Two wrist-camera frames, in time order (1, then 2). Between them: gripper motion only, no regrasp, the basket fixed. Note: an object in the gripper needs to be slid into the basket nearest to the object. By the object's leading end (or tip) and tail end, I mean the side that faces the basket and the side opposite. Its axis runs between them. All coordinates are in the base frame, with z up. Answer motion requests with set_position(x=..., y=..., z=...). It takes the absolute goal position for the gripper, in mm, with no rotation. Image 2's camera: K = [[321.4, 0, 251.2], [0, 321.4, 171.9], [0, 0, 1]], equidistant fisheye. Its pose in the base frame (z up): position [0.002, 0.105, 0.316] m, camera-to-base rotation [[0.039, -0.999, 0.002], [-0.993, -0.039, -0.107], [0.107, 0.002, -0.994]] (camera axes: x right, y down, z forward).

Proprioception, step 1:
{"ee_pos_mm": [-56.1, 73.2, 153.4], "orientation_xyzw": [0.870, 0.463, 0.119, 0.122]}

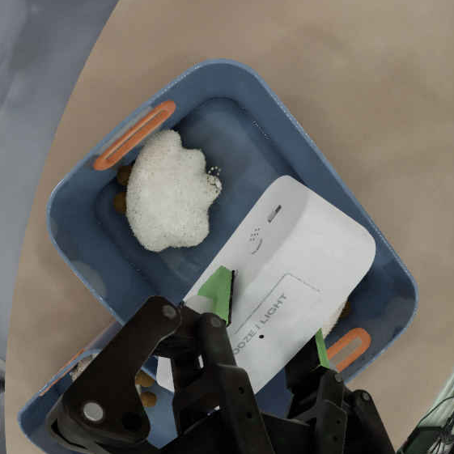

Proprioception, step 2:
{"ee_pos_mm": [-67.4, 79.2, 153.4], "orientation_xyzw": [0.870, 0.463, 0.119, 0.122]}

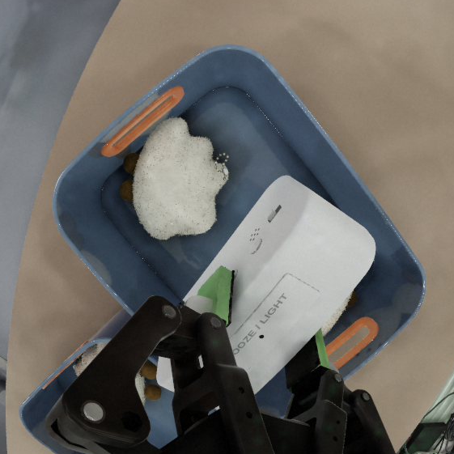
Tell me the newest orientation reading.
[0.870, 0.463, 0.119, 0.122]
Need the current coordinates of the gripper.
[-67.4, 79.2, 153.4]
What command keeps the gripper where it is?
set_position(x=-67.4, y=79.2, z=153.4)
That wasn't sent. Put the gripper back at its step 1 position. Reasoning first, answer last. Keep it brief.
Now at [-67.4, 79.2, 153.4]
Move by [11.3, -6.0, 0.0]
x: -67.4 + 11.3 = -56.1
y: 79.2 - 6.0 = 73.2
z: 153.4 + 0.0 = 153.4
Final answer: set_position(x=-56.1, y=73.2, z=153.4)
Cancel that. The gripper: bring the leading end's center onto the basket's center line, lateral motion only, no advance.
set_position(x=-64.2, y=71.4, z=153.4)
